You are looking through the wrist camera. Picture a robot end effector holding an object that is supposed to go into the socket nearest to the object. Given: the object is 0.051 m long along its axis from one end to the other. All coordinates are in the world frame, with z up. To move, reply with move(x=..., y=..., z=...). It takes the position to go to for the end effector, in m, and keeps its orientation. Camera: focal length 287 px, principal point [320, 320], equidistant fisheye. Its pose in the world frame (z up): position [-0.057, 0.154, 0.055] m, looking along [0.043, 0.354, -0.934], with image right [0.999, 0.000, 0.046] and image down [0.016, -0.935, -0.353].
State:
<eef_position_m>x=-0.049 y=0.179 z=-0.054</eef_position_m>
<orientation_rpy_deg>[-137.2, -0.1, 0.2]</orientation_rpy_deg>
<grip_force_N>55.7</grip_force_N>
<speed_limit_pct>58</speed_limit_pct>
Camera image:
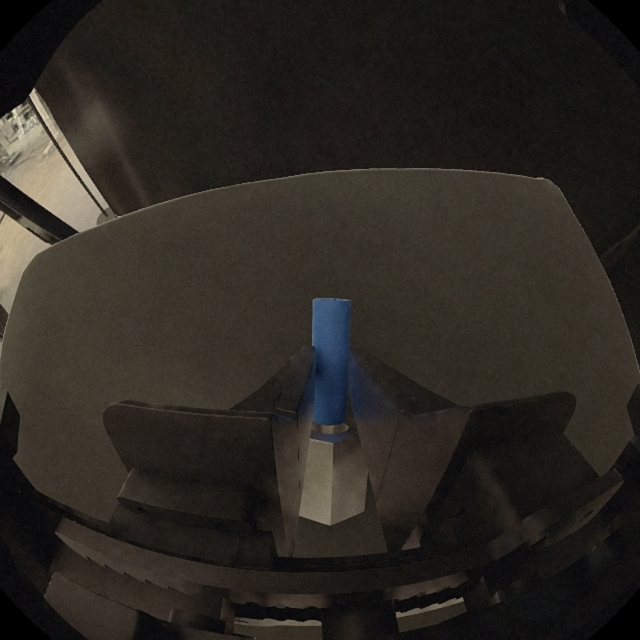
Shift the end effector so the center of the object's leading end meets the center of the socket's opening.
move(x=-0.049, y=0.176, z=-0.054)
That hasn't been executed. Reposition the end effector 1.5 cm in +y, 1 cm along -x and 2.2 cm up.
move(x=-0.059, y=0.194, z=-0.032)
